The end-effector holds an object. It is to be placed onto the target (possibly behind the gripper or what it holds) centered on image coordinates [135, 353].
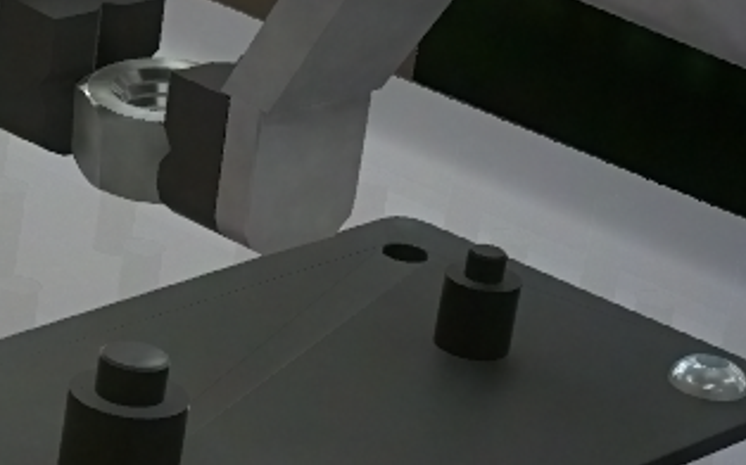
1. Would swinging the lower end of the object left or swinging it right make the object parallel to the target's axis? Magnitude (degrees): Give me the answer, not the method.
left, 4°
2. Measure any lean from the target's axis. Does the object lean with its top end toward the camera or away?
toward
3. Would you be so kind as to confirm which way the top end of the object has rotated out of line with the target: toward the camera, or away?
Toward
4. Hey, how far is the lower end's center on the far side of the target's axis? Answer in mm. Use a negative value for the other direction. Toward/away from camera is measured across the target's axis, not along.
-0.9
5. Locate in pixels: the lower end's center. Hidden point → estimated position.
[161, 171]
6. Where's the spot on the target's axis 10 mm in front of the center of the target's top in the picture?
[147, 275]
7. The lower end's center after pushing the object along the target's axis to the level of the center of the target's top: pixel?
[133, 356]
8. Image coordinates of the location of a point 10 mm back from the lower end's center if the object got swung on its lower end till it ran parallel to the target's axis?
[174, 89]
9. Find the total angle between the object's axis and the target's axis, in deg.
6°
